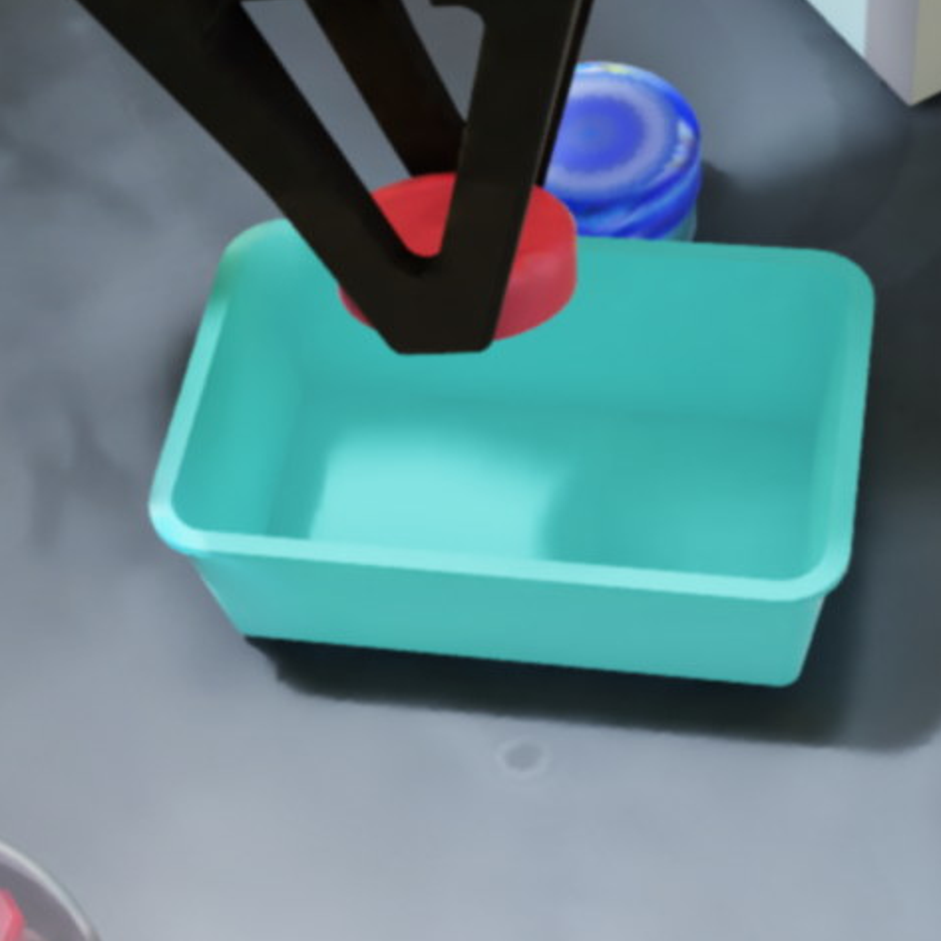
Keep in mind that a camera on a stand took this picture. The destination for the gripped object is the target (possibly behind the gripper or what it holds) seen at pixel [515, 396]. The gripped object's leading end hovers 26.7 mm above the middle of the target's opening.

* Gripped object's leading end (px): [457, 284]
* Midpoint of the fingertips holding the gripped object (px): [467, 284]
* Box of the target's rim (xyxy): [161, 233, 855, 585]
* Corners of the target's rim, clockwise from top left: [249, 233], [855, 269], [823, 585], [161, 528]
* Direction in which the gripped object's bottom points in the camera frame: [0.04, 0.81, 0.59]
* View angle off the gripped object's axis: 60 deg
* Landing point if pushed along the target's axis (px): [475, 395]
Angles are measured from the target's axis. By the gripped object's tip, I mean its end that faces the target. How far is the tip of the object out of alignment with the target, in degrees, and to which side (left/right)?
6 degrees, left
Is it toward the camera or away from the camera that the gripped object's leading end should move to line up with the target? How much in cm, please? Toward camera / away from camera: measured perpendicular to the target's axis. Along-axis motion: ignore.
Toward, 0.14 cm
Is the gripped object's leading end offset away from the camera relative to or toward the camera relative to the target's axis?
Away
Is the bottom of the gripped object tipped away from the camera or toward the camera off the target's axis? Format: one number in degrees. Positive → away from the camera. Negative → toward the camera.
-18
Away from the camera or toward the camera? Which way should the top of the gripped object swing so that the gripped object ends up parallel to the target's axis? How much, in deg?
Toward, 18 deg
